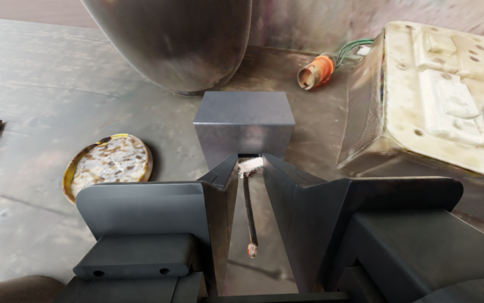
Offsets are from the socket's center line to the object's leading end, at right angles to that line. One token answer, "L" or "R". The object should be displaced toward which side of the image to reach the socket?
L
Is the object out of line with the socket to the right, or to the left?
right
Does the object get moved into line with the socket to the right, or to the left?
left
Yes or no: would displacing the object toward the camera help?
No
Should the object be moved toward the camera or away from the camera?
away from the camera
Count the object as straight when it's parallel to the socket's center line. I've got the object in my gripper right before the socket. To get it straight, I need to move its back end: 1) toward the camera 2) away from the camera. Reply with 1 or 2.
2
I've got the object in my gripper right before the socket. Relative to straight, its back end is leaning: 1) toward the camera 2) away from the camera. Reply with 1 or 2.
1
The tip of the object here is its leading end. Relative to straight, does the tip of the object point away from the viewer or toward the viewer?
away
